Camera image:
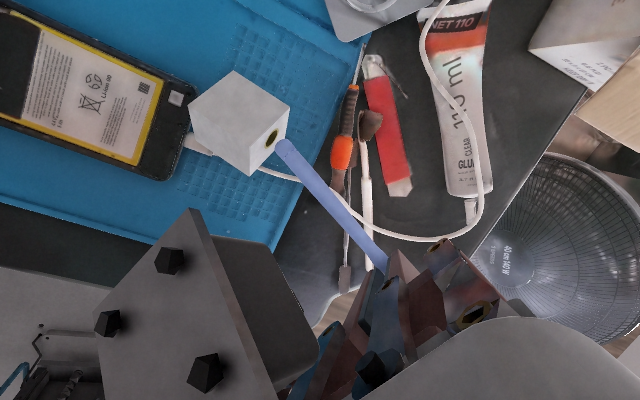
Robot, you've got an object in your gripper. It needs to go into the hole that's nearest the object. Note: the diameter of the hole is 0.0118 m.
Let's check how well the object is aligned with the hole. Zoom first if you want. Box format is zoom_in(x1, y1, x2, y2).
zoom_in(240, 110, 340, 210)
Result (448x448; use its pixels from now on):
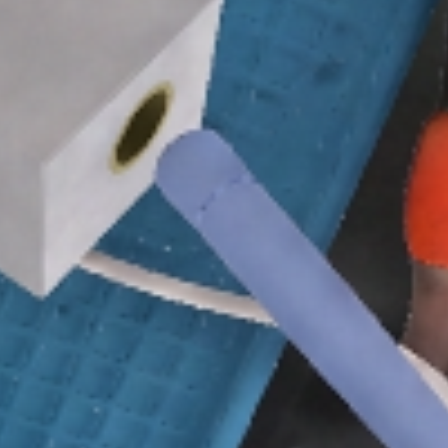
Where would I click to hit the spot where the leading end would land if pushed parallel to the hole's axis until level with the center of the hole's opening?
(142, 127)
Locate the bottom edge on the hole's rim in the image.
(119, 164)
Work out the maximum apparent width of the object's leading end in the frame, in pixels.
79 px
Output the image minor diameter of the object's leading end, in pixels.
40 px
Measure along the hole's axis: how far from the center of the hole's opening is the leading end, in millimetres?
7 mm
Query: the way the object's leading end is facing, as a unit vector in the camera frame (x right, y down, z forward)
[-0.62, -0.73, 0.30]
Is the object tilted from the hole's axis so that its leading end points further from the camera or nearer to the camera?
Further
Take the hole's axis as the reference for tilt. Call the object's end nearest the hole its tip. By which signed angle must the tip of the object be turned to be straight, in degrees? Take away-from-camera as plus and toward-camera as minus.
-14°
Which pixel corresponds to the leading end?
(181, 153)
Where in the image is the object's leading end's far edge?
(196, 165)
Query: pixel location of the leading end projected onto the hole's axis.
(180, 153)
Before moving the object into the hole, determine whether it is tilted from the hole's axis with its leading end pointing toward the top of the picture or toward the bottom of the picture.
Up
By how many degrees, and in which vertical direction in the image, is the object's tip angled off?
14° up
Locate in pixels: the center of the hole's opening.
(142, 128)
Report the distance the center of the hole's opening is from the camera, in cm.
19.6 cm
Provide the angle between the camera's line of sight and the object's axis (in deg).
60 deg
